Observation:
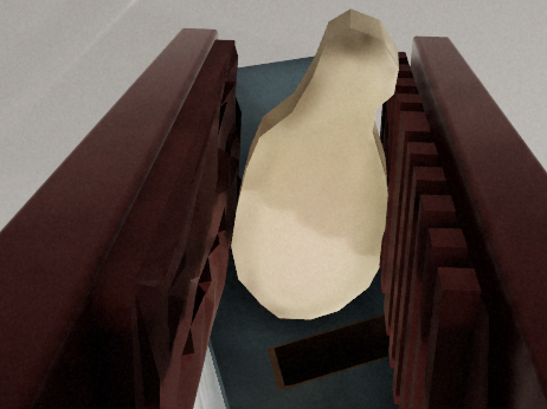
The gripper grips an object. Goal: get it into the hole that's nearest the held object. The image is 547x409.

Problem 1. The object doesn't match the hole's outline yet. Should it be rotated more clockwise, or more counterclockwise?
It should be rotated more counterclockwise.
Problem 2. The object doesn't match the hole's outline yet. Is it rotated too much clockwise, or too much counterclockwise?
It's rotated too much clockwise.
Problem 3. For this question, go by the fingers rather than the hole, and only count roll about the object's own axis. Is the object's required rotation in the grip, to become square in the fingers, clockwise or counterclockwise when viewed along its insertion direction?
Clockwise
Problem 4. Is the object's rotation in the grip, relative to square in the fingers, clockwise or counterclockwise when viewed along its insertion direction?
Counterclockwise
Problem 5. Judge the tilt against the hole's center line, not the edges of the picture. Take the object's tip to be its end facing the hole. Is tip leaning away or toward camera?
toward
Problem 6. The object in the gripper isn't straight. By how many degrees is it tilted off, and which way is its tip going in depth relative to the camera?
13°, tip toward the camera
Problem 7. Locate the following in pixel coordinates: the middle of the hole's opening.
(352, 345)
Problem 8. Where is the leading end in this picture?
(299, 310)
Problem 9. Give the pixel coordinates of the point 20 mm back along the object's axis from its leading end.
(328, 162)
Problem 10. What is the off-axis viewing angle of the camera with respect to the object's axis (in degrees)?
43
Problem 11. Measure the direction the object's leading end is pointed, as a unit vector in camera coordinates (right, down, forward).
[-0.15, 0.84, 0.52]
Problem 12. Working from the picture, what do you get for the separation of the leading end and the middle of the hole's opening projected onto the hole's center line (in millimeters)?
6.3
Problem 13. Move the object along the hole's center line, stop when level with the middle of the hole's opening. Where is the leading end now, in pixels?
(293, 338)
